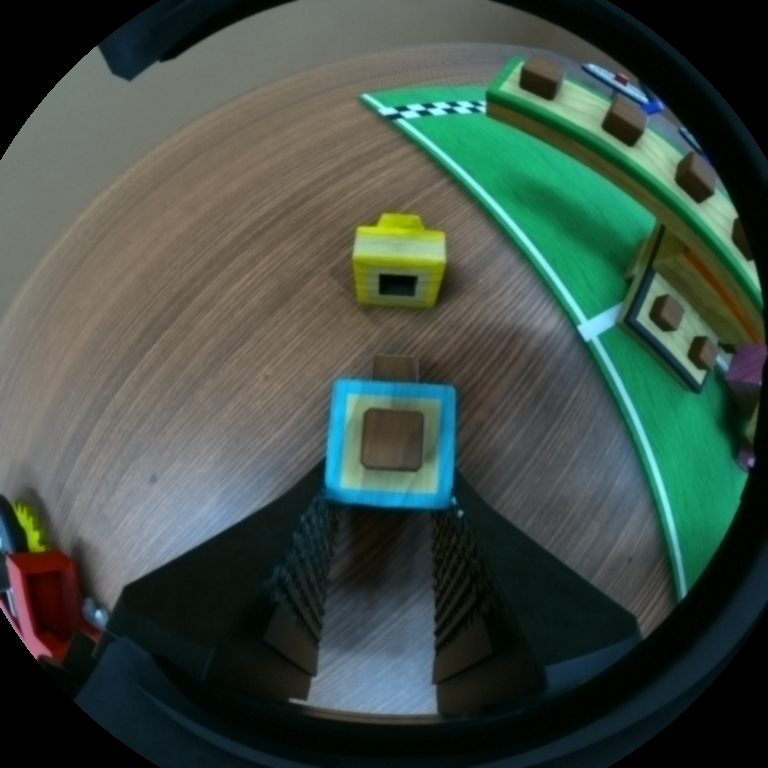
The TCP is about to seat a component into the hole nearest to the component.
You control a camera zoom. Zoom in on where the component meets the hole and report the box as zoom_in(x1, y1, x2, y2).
zoom_in(260, 240, 590, 570)
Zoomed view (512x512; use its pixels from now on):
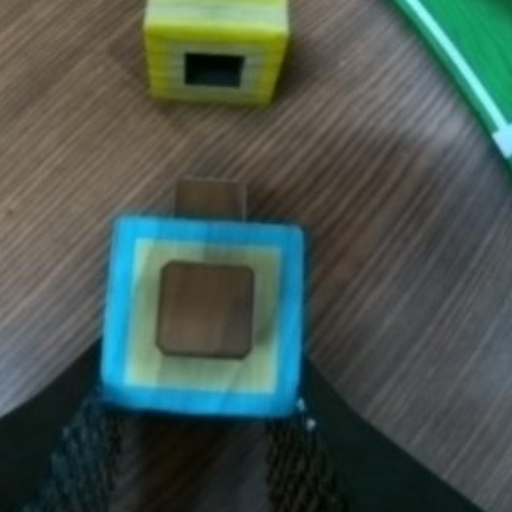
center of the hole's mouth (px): (213, 71)
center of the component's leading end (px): (209, 188)
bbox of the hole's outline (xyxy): [183, 52, 246, 88]
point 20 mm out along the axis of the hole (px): (209, 145)
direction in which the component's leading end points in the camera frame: [0.06, -0.96, 0.28]
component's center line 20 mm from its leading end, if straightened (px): (204, 286)
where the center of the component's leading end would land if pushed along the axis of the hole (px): (215, 59)

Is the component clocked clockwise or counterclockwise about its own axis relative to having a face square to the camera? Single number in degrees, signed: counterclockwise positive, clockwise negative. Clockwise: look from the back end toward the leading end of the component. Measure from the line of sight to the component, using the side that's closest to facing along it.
-1.0

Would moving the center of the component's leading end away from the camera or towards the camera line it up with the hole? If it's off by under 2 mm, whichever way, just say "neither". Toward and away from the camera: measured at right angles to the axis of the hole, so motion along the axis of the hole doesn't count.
away

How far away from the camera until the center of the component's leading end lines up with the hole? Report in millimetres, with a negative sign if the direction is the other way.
5
